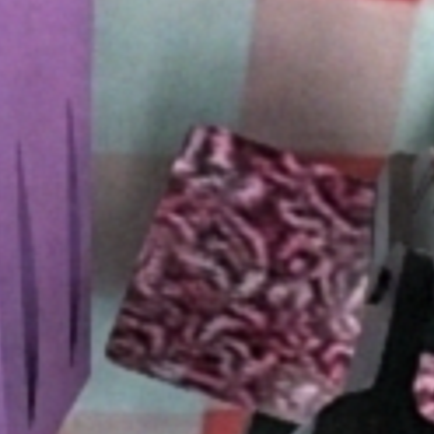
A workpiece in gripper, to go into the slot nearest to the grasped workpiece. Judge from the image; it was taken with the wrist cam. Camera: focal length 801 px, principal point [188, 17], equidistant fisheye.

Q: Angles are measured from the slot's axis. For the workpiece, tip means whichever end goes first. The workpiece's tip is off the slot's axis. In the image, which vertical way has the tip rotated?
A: Up

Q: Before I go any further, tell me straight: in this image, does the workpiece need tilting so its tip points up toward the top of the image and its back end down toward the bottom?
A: No

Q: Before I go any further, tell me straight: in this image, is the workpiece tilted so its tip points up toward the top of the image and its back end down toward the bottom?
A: Yes

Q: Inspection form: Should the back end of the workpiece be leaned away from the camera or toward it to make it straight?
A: The back end should be leaned 14° toward the camera.
